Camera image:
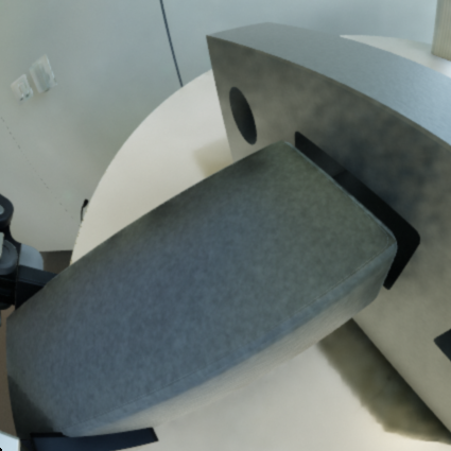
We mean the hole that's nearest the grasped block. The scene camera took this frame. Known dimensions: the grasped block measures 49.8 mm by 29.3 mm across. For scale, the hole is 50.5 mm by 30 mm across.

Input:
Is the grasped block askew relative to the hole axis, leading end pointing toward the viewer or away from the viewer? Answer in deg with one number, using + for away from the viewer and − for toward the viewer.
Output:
-4.6

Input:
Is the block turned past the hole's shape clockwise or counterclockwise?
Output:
counterclockwise

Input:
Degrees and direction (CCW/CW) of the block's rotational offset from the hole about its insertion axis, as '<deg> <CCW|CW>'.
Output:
1.5 CCW

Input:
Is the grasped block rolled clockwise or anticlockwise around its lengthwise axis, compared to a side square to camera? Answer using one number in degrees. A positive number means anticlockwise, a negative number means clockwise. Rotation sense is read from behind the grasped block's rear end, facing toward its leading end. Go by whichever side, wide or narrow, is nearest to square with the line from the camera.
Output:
31.2

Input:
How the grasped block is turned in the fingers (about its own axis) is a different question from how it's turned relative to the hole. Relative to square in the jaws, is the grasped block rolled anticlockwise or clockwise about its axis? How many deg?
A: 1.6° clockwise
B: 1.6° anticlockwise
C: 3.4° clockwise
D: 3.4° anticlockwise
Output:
B
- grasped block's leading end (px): (337, 212)
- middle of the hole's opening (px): (343, 209)
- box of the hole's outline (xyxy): [294, 128, 423, 291]
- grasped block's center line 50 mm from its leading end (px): (186, 303)
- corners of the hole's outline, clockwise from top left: (294, 128), (423, 237), (388, 291), (297, 194)
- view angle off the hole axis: 61.1°
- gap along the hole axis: 2 mm
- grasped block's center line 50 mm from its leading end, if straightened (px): (180, 299)
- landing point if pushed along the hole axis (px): (343, 208)
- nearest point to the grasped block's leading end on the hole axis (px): (337, 212)
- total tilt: 5.1°
